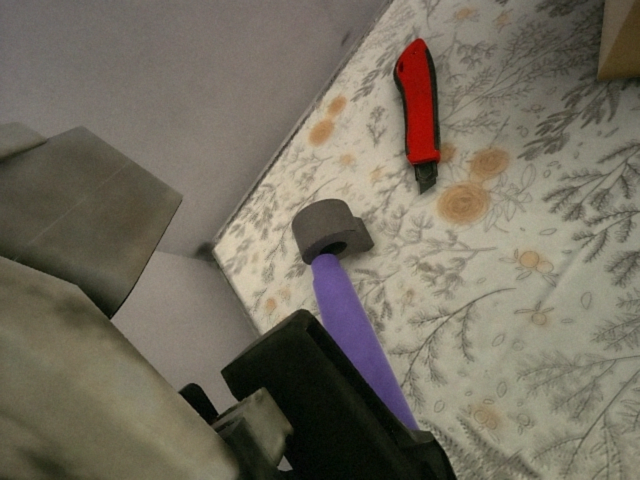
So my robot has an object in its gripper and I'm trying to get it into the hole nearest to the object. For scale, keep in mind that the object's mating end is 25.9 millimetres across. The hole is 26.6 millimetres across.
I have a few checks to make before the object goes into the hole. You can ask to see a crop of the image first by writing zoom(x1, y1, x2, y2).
zoom(260, 210, 400, 350)
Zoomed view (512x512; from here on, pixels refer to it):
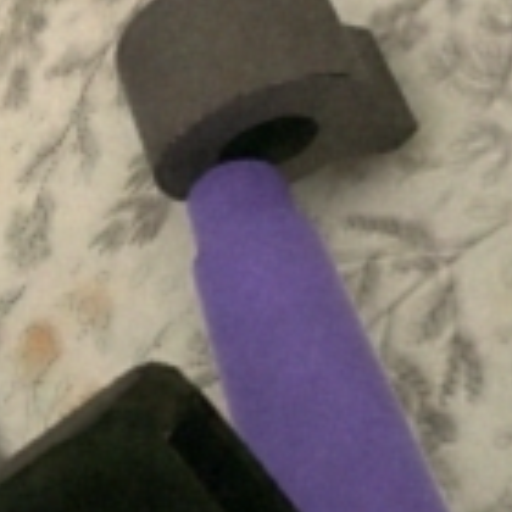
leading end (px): (235, 195)
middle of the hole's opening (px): (268, 145)
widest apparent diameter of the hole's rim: 108 px
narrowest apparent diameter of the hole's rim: 46 px
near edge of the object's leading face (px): (221, 161)
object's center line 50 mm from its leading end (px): (297, 367)
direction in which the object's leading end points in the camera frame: [-0.24, -0.62, 0.75]
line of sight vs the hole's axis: 65°
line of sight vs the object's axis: 47°
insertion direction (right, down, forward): [-0.32, -0.82, 0.47]
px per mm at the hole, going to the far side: 1.7
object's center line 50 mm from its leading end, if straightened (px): (312, 395)
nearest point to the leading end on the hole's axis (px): (281, 177)
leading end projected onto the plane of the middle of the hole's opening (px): (223, 163)
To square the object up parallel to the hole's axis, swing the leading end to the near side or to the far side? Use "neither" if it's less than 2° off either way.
near side
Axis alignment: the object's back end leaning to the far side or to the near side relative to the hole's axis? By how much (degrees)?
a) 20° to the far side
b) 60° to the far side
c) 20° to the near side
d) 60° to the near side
c
